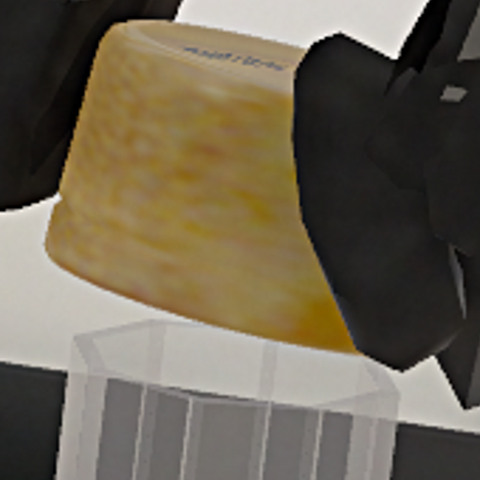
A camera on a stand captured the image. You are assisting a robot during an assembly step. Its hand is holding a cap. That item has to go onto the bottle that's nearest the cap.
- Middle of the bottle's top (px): (234, 362)
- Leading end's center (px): (240, 301)
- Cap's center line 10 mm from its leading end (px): (275, 166)
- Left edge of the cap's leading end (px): (41, 250)
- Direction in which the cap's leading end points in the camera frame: [-0.25, 0.96, 0.13]
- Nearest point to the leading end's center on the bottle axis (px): (240, 319)
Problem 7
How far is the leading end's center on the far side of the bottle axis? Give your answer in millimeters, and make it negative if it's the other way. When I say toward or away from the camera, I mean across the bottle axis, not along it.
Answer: 5.1
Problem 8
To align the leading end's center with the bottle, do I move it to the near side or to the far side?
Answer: Near side
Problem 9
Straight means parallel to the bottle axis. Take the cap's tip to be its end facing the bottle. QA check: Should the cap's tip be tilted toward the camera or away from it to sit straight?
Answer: The tip should be tilted 6° away from the camera.
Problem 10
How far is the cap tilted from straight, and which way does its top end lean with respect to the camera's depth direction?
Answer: 6 degrees, top end away from the camera
